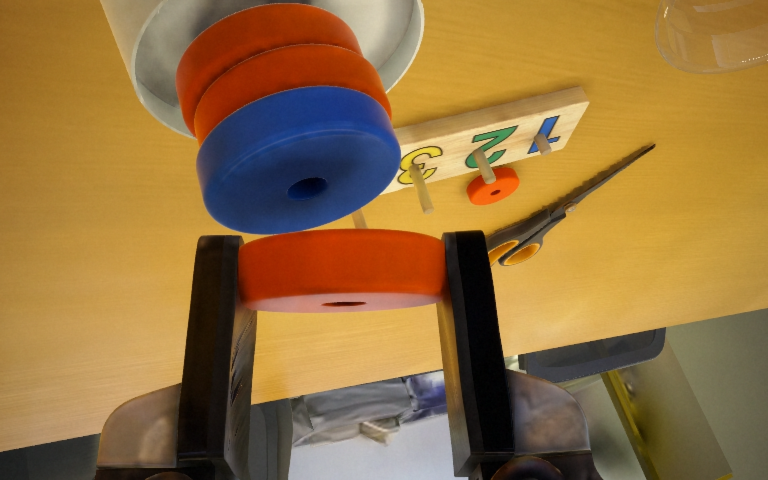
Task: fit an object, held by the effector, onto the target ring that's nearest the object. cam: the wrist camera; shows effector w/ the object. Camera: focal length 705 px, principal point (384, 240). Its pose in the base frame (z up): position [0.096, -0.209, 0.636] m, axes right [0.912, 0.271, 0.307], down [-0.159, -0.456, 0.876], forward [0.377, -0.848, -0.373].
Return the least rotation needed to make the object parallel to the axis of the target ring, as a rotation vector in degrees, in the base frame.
[-16, 11, 0]
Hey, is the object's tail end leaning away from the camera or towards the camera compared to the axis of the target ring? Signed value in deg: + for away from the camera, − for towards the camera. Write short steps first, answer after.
If it were straight, the object would be seen about 68° from end-on
It's seen about 80° from end-on
Its tail end leans 80 - 68 = 12° away from the camera, so its leading end points towards the camera
Answer: 12
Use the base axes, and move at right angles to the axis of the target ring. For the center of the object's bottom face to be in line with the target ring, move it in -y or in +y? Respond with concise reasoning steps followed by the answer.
Move right ≈ -2.7 mm, along [0.94, 0.34, 0.00]
Move away from the camera ≈ 1.4 mm, along [0.34, -0.94, 0.00]
y: -2.7 × 0.34 + 1.4 × -0.94 = -2.2 mm
Answer: -y
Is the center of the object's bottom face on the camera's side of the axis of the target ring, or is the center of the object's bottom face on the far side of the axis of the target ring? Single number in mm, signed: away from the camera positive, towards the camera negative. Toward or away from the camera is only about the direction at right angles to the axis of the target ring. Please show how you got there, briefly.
Leading end at (342, 247), target ring at (308, 189)
Gap along the axis ≈ 13.8 mm
Pushed straight on, it lands at (320, 181)
Its miss has a component of 3.7 px towards the camera
Scale that way ≈ 2.55 px/mm
Offset = 3.7 / 2.55 = 1.5 mm
Answer: -1.5
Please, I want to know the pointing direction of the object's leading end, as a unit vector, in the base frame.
[0.19, 0.28, -0.94]
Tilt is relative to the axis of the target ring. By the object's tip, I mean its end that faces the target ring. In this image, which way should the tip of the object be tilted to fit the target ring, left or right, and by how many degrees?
Left, 16 degrees
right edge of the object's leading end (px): (448, 244)
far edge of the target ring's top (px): (321, 228)
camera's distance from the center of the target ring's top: 13.1 cm
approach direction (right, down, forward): [-0.31, -0.88, 0.37]
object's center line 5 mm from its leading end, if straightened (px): (350, 273)
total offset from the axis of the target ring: 3.0 mm
